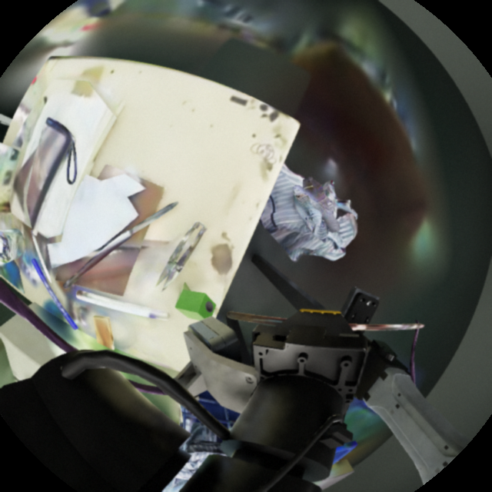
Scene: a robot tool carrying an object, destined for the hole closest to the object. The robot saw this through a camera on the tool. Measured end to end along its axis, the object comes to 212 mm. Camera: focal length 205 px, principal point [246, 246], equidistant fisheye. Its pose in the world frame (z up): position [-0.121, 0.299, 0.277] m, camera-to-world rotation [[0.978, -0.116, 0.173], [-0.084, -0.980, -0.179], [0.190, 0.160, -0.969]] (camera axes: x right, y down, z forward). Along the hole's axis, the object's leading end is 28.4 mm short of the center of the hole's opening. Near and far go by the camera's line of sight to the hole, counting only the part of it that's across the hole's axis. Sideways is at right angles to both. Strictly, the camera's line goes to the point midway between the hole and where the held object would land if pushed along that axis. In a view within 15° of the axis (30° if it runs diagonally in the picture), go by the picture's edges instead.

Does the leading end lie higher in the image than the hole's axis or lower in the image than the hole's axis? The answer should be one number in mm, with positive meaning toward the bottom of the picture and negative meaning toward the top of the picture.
5.2
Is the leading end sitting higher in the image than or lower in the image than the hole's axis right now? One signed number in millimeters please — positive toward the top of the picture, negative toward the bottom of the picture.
-5.2
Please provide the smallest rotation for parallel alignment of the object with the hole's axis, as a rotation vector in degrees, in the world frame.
[0, 1, 0]
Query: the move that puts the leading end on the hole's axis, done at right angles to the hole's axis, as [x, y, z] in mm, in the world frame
[2.5, 3.3, -3.6]
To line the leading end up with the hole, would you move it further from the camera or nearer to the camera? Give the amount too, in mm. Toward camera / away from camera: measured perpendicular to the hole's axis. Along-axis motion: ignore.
Unclear from this view: somewhere between 4.0 mm nearer and 5.0 mm further. I'd look again from closer, or from another side.
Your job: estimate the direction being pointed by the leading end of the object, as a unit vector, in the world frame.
[-0.81, 0.00, -0.58]
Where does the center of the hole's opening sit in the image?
[209, 307]
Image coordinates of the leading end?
[228, 314]
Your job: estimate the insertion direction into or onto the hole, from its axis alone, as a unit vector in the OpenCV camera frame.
[-0.91, 0.00, 0.41]
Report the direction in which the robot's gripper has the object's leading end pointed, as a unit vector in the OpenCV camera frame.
[-0.91, 0.00, 0.42]
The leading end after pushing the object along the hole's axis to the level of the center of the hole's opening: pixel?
[207, 311]
